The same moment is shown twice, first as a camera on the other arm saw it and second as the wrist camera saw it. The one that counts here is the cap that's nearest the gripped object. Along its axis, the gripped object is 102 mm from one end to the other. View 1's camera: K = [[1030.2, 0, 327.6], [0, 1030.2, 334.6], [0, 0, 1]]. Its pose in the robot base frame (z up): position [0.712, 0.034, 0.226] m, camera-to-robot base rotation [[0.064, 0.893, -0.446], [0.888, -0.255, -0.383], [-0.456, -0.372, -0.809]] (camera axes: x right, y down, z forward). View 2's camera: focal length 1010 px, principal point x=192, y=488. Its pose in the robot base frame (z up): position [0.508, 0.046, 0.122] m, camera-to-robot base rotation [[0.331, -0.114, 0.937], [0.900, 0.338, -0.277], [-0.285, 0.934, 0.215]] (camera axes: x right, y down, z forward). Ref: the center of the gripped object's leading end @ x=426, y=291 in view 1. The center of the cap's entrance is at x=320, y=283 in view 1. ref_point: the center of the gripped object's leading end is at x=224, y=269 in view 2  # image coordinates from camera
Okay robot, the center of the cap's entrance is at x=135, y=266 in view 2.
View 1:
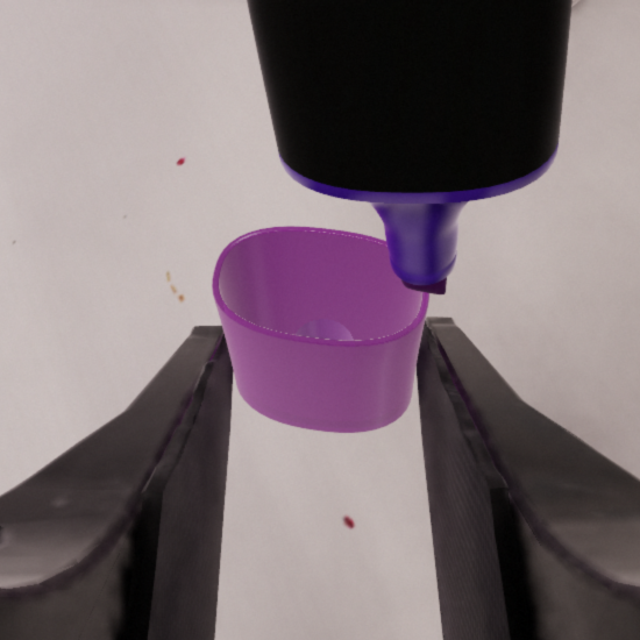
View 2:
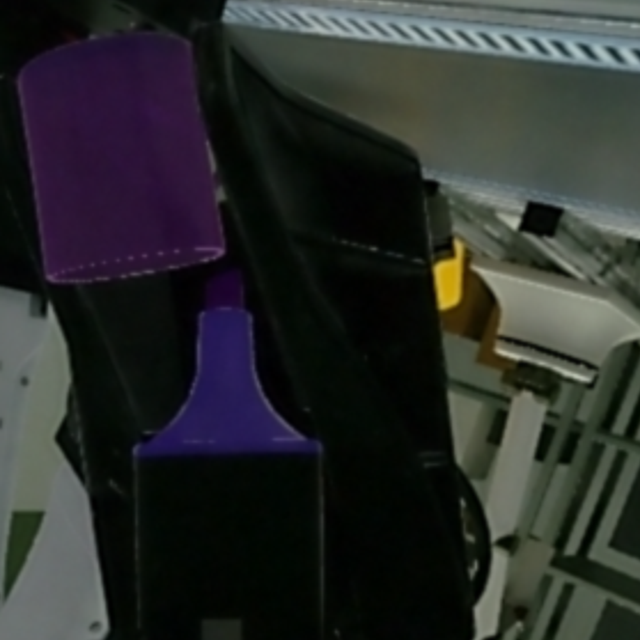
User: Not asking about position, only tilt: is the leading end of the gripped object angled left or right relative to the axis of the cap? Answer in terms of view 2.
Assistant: Right
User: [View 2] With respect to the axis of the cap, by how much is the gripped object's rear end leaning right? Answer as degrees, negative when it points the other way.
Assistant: -7
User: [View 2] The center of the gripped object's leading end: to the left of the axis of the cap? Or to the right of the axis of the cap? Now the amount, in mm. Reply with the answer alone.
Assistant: 13 mm right
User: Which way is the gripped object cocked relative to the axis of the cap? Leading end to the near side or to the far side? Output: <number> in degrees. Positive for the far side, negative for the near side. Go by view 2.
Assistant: 5
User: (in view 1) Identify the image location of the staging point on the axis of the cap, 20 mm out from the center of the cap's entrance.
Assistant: x=317, y=191
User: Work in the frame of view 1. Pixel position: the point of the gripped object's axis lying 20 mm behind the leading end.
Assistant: x=419, y=179
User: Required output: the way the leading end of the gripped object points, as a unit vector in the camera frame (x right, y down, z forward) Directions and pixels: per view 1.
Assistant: [0.11, 0.55, 0.83]
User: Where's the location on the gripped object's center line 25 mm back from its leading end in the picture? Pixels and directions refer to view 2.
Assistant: x=227, y=438
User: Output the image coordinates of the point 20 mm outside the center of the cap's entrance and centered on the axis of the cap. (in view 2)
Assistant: x=155, y=399
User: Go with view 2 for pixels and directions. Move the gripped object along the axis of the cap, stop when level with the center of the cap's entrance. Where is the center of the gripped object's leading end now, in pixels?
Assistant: x=222, y=252
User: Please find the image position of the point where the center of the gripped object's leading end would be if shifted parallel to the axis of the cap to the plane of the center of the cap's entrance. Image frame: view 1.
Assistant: x=424, y=301
